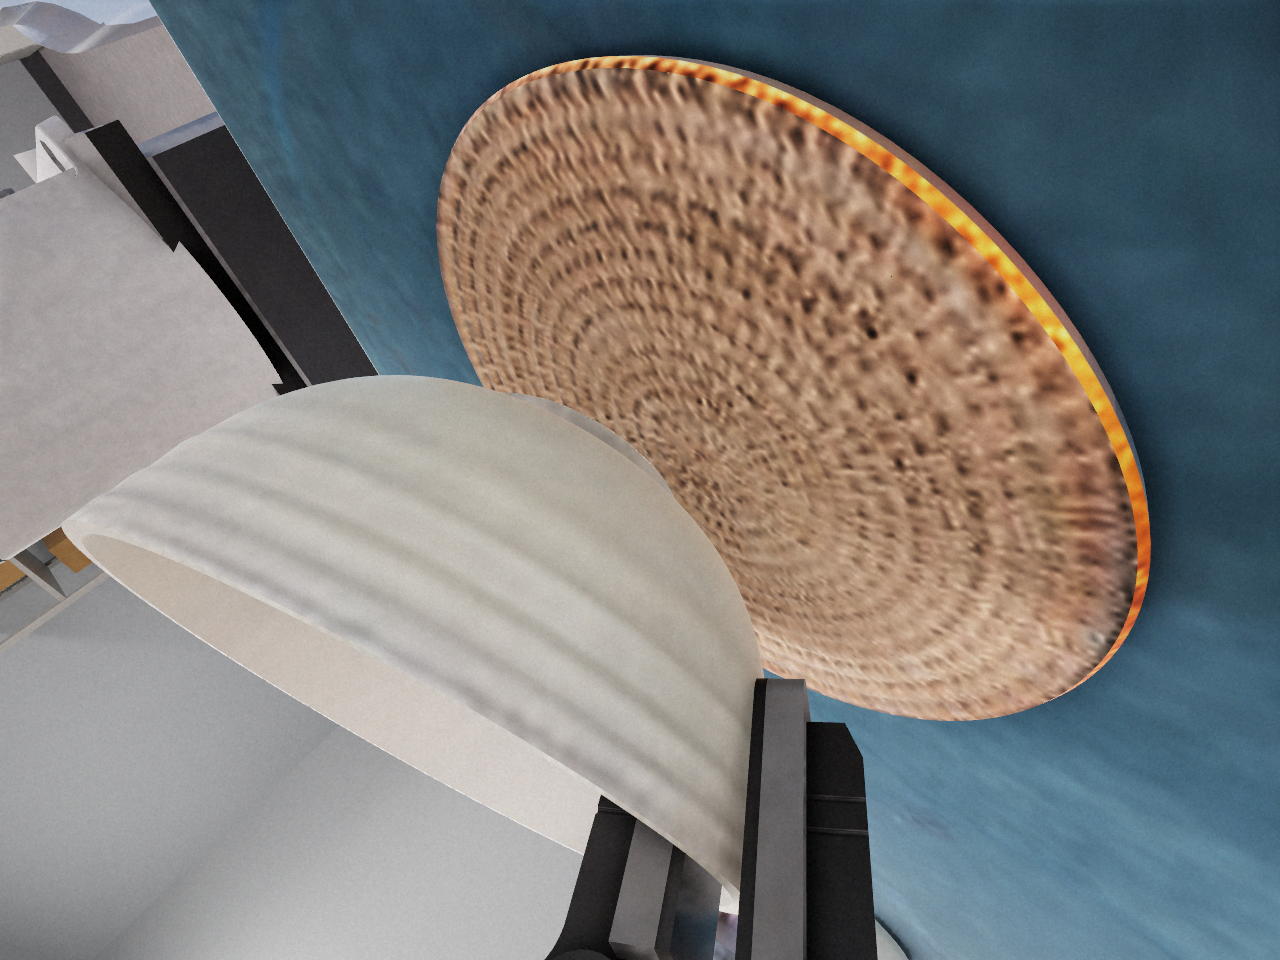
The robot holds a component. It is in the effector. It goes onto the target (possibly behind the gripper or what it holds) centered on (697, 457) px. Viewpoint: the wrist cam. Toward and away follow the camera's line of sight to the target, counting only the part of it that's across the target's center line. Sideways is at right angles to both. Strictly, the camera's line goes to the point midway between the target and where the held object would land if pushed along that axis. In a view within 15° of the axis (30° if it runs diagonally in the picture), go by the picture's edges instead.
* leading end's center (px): (569, 480)
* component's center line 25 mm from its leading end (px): (507, 579)
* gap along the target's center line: 21.1 mm
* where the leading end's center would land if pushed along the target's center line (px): (633, 421)
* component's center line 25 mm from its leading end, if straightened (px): (481, 562)
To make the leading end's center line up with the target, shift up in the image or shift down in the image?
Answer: down
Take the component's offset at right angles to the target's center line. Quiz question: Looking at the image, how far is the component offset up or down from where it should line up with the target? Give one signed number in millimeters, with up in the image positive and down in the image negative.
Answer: +15.2 mm
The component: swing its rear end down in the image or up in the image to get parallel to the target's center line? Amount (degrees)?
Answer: 14° up
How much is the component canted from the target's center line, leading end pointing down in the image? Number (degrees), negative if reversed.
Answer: -14
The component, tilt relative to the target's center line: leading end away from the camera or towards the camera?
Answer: away
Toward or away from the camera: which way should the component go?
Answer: Toward the camera
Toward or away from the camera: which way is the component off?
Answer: Away from the camera
